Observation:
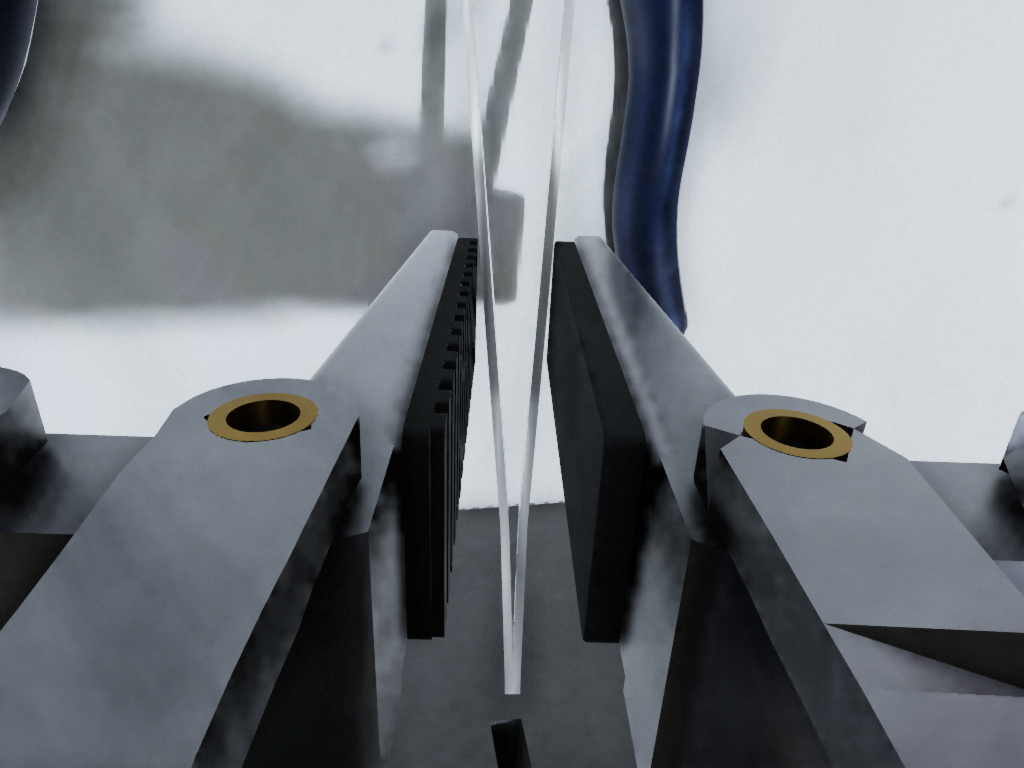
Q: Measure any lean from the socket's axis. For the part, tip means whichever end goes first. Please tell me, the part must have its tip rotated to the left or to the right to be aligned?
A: To the left.
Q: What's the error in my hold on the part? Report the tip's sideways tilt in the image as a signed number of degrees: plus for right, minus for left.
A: 5°
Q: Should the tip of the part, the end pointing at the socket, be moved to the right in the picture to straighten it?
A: No
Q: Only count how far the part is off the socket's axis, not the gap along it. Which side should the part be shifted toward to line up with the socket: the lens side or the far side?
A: the lens side
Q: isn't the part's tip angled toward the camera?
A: yes
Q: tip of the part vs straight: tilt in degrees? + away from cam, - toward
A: -20°
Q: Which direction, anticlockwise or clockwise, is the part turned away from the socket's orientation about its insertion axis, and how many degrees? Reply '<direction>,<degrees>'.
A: clockwise,12
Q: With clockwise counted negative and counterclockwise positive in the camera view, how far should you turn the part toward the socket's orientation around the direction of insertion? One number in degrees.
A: +12°
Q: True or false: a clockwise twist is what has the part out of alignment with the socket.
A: True
